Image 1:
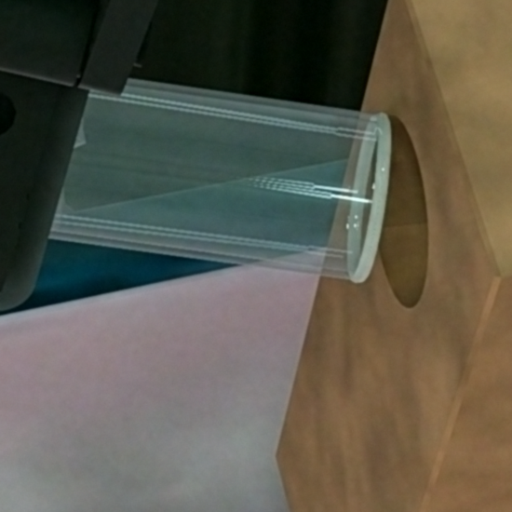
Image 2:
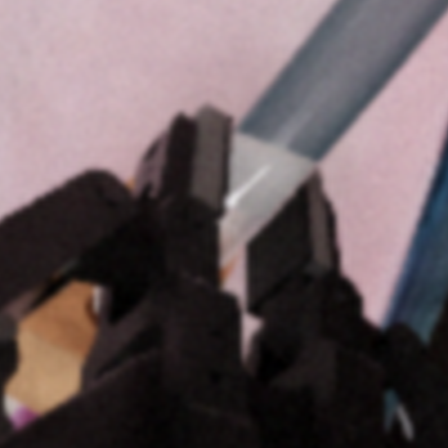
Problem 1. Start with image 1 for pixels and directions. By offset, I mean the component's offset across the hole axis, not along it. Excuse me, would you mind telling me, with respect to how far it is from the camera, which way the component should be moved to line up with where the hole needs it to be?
Farther from the camera
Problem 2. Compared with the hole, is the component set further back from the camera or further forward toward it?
Further forward
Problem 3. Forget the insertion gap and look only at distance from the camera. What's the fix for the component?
Move it away from the camera.
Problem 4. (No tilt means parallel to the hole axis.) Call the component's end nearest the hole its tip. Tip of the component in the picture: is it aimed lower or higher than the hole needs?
lower
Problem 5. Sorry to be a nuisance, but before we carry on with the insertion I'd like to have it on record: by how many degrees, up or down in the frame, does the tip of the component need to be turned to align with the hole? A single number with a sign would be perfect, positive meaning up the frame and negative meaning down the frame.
+14°
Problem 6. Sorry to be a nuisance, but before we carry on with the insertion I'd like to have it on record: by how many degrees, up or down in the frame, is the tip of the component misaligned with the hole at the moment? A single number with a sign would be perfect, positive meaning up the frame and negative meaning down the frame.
-14°
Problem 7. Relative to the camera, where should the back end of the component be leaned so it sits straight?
Toward the camera
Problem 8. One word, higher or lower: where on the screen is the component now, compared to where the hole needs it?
higher
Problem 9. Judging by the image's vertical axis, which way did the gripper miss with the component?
Up
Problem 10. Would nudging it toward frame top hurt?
Yes
